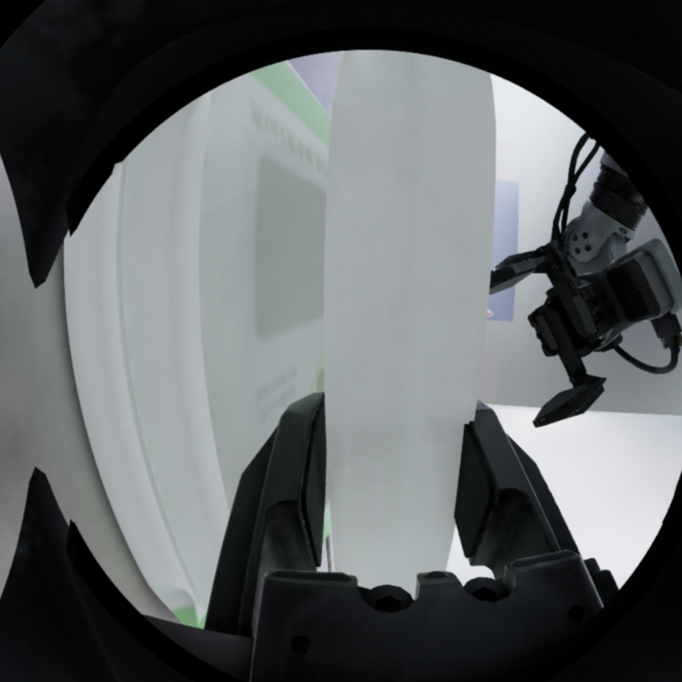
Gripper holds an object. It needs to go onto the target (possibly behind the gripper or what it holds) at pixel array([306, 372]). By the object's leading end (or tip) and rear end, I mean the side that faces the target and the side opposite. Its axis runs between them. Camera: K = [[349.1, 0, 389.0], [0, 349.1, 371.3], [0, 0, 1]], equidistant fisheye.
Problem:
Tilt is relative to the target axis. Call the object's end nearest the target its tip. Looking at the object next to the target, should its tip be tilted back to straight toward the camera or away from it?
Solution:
Its tip should be tilted back away from the camera.
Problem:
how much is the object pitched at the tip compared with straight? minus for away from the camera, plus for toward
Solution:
+13°
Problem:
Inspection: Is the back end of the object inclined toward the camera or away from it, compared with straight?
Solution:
The back end is inclined 13° away from the camera.
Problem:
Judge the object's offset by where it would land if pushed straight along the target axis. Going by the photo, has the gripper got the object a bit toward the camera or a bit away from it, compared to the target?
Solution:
A bit toward the camera, 2.7 mm.
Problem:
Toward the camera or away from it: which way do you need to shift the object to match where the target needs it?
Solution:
Away
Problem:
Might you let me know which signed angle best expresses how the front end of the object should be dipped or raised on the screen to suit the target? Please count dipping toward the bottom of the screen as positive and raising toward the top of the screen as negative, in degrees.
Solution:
-4°
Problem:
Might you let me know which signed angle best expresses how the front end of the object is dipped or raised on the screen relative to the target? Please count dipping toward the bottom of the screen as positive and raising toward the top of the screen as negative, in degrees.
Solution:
+4°
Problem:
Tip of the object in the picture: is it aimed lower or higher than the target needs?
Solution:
lower
